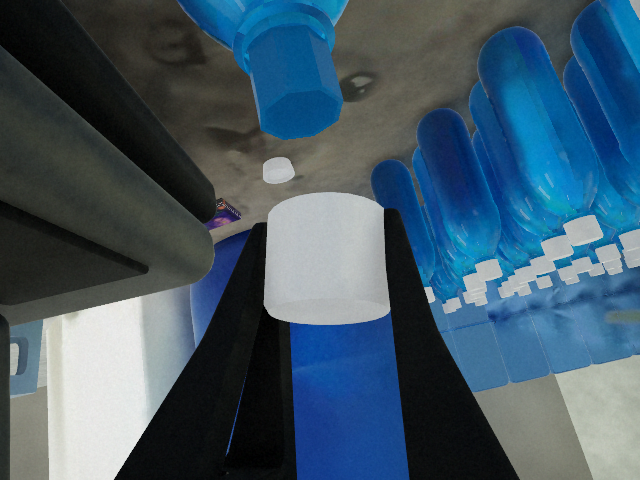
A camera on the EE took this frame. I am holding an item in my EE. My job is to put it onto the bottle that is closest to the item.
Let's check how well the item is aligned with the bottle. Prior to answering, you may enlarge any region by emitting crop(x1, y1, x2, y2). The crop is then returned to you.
crop(90, 0, 470, 380)
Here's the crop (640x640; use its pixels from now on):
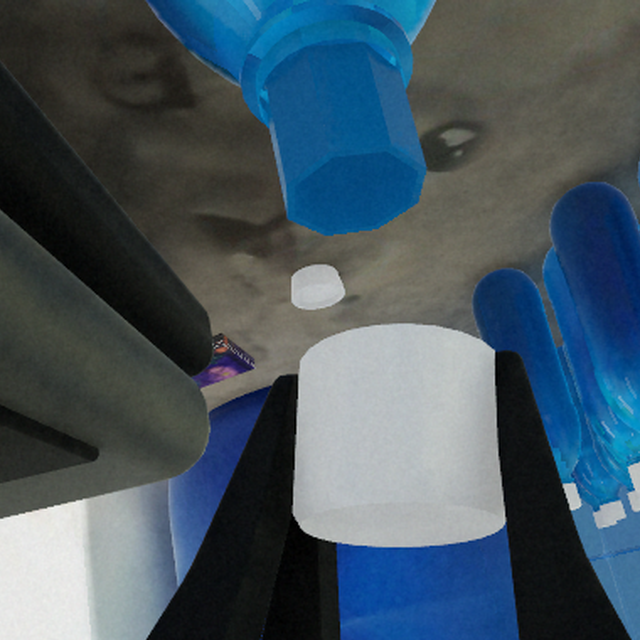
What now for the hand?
Tilt the item's rear end 11° right and 6° away from the camera, pivoting on its leading end. Move the item 2 mm away from the camera. Then slide it straight on.
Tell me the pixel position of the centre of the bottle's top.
(355,194)
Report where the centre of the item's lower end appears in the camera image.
(399,372)
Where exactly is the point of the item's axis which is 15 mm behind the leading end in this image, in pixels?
(401,466)
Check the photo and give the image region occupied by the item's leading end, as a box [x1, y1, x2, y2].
[299, 323, 501, 410]
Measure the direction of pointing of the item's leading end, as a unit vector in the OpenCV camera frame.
[-0.01, -0.92, 0.38]
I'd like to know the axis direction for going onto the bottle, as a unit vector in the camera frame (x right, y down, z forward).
[-0.21, -0.93, 0.29]
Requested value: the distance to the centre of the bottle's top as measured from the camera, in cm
12.4 cm
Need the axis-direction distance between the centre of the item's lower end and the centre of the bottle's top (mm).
34 mm
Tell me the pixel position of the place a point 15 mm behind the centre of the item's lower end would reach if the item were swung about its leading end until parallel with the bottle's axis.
(422,466)
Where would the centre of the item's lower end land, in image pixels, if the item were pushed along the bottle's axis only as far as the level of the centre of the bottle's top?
(355,185)
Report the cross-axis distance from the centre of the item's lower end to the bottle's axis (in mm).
2 mm
